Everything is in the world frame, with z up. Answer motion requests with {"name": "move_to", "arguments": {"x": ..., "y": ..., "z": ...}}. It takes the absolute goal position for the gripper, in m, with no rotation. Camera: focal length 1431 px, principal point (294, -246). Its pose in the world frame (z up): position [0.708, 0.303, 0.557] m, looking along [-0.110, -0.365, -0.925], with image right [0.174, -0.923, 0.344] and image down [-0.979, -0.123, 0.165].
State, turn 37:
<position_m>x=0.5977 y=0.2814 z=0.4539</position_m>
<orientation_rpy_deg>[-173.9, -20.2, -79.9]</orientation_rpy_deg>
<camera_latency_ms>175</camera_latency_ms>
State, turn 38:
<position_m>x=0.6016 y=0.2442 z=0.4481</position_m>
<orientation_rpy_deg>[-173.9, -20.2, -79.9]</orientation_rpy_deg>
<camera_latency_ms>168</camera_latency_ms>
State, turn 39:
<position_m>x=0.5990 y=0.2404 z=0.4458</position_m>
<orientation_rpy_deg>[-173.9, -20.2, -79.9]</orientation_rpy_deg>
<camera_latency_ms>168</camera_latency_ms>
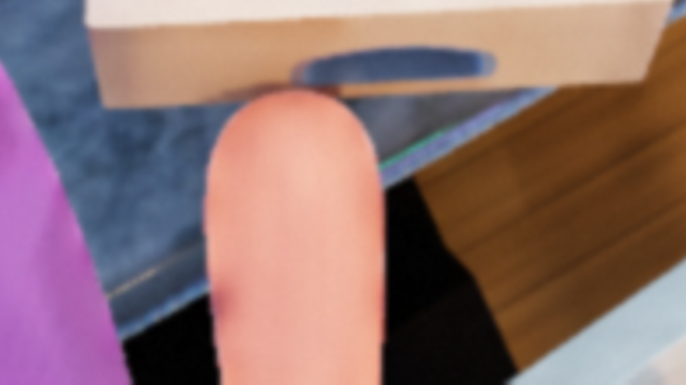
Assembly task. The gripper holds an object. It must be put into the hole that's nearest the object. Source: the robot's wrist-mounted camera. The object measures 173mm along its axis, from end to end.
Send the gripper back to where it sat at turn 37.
{"name": "move_to", "arguments": {"x": 0.5977, "y": 0.2814, "z": 0.4539}}
